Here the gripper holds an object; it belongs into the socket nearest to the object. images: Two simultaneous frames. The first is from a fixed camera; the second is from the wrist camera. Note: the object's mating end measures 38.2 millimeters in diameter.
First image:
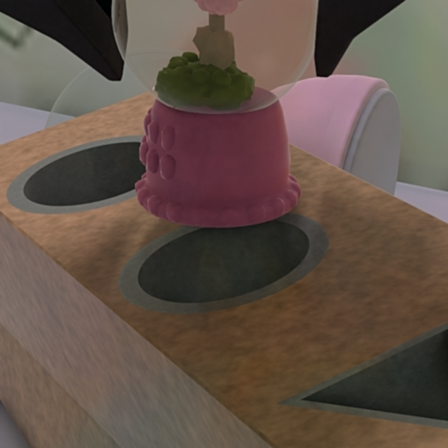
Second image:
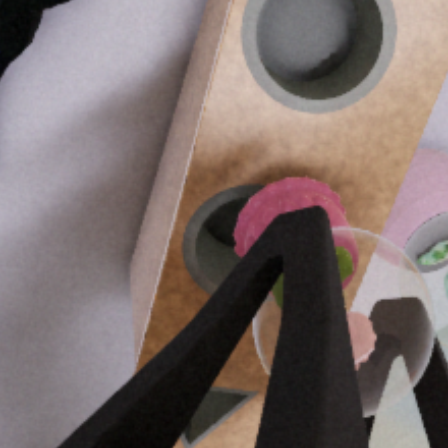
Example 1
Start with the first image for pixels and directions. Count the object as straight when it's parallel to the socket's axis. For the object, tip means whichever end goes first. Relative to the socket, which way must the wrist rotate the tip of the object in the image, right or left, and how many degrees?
Right, 13 degrees

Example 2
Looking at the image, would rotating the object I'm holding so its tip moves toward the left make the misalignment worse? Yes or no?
Yes

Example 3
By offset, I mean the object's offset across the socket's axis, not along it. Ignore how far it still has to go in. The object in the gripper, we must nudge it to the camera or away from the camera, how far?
To the camera, 16.3 mm.

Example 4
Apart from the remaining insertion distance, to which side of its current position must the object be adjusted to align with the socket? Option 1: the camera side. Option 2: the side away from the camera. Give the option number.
1

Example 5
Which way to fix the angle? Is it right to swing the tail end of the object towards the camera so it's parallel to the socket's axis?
Yes

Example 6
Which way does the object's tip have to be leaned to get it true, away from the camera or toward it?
Away

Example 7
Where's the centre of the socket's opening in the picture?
(223, 259)

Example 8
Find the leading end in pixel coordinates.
(218, 200)

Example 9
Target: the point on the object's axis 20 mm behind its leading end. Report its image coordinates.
(217, 116)

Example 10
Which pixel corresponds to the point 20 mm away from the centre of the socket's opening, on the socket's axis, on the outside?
(203, 177)

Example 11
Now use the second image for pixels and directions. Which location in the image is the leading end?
(288, 225)

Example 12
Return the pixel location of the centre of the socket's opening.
(252, 247)

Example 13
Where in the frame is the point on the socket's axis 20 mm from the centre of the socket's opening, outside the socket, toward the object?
(256, 280)

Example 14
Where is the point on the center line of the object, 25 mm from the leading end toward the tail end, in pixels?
(316, 272)

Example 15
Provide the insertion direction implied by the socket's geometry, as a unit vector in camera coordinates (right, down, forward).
[-0.15, -0.35, 0.92]

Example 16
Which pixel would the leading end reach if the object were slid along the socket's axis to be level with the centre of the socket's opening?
(286, 215)

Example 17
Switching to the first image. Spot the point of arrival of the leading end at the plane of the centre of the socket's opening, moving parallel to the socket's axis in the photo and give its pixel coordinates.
(225, 227)

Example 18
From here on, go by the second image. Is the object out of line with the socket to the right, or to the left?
right

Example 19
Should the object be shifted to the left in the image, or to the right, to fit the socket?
It should be shifted to the left.
